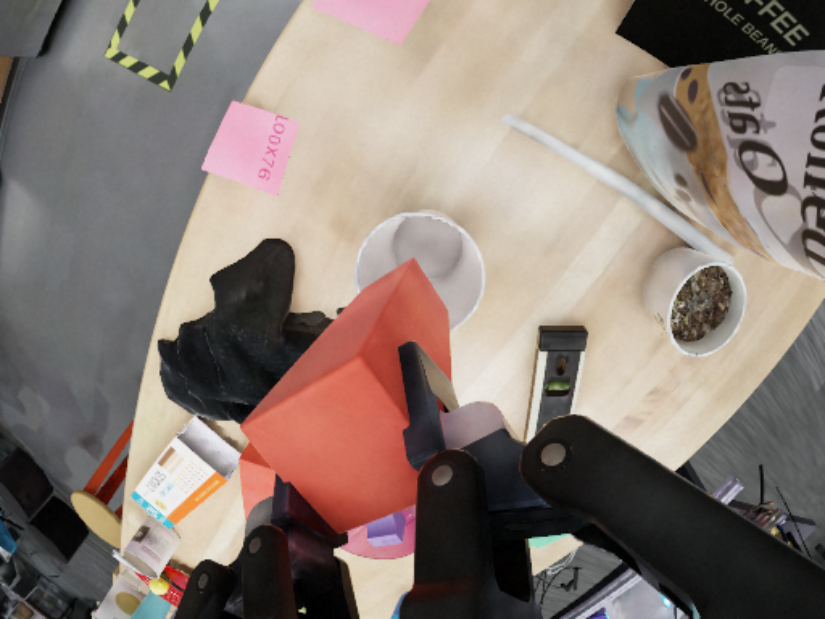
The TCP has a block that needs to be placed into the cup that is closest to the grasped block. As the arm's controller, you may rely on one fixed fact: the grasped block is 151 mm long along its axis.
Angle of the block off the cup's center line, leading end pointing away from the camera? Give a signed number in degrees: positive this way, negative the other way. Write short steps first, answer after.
If it were straight, the block would be seen about 22° from end-on
It's seen about 14° from end-on
Its back end leans 22 - 14 = 8° closer to the camera, so its leading end points farther from the camera
Final answer: 8

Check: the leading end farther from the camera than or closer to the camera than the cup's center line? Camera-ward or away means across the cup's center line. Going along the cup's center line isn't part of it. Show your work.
Leading end at [405, 300], cup at [418, 279]
Gap along the axis ≈ 15.4 mm
Pushed straight in, it lands at [408, 291]
Its miss has a component of 14.5 px farther from the camera
Scale that way ≈ 1.59 px/mm
Offset = 14.5 / 1.59 = 9.1 mm
Final answer: farther

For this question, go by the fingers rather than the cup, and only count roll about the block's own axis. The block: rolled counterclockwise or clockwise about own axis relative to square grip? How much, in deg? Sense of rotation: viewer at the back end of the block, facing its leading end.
counterclockwise, 1°
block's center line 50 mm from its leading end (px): [395, 326]
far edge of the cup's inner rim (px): [401, 333]
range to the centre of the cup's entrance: 24.0 cm
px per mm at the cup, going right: 1.7
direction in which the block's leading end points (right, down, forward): [0.07, -0.25, 0.97]
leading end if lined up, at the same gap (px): [415, 287]
